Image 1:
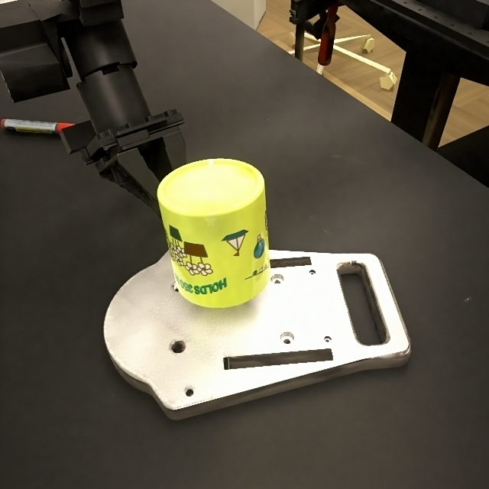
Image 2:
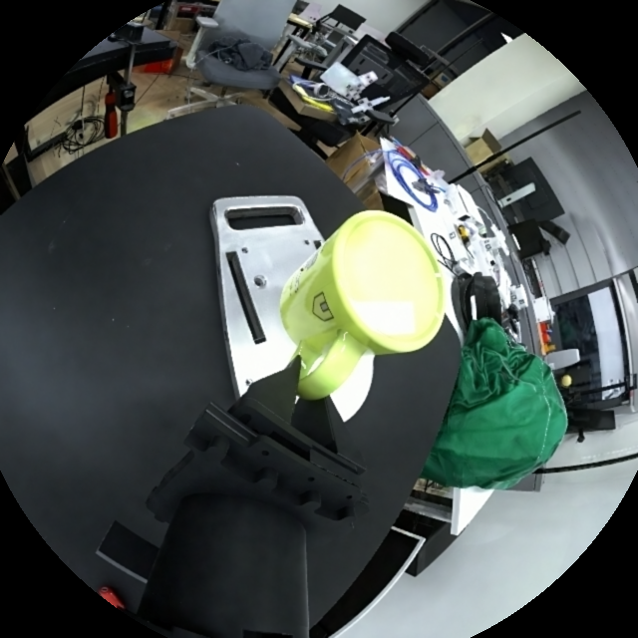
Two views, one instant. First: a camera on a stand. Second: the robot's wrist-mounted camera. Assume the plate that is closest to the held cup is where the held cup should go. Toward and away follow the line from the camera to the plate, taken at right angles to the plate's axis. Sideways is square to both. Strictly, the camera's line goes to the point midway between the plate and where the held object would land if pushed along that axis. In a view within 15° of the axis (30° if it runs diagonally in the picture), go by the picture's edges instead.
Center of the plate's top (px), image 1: [250, 309]
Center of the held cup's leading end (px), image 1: [223, 274]
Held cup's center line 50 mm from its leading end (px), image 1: [216, 230]
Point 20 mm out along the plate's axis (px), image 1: [250, 296]
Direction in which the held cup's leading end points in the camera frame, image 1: [0.08, 0.78, 0.62]
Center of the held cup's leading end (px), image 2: [326, 309]
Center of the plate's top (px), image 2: [298, 300]
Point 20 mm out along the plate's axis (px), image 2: [307, 294]
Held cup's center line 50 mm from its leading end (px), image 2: [357, 295]
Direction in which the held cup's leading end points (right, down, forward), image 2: [-0.40, 0.17, 0.90]
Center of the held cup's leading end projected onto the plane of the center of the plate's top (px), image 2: [301, 322]
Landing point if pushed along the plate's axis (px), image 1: [226, 306]

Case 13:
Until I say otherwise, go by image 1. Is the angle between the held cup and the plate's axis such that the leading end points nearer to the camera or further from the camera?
Nearer

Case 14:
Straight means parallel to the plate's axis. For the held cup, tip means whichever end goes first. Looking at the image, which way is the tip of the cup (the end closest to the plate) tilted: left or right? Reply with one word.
right

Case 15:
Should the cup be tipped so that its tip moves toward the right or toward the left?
Its tip should move toward the left.

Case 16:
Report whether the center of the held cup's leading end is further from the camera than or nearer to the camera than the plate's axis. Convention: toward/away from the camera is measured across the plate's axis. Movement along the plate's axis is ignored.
Further

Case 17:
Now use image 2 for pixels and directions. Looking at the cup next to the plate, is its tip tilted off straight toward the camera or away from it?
Its tip is tilted off away from the camera.
